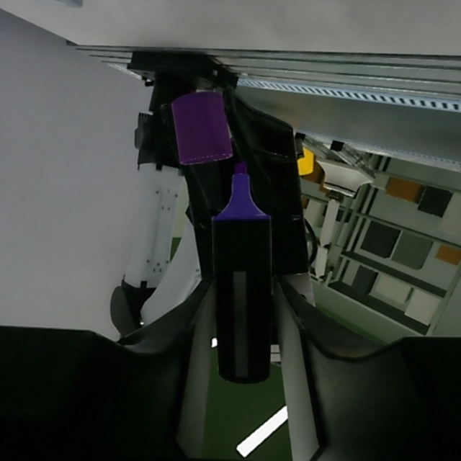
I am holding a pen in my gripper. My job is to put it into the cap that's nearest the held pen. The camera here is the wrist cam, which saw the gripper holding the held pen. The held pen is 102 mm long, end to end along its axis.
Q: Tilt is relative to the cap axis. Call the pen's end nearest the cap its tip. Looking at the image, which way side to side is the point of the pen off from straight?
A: Right
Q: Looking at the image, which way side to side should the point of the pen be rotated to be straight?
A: Left
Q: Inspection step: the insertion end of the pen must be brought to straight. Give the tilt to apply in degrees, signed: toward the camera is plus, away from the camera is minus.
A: 5°
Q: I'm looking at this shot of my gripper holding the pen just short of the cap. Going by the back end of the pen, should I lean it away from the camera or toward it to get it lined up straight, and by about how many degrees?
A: Away from the camera, 5°
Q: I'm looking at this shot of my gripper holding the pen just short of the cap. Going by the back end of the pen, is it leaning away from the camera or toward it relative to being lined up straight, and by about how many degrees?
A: Toward the camera, 5°
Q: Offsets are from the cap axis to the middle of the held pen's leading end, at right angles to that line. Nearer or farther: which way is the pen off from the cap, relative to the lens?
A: Nearer
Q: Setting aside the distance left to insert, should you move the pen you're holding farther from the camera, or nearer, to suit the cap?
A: Farther
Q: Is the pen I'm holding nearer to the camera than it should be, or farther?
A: It's nearer than it should be.
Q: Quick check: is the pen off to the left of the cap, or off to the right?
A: It's off to the right.
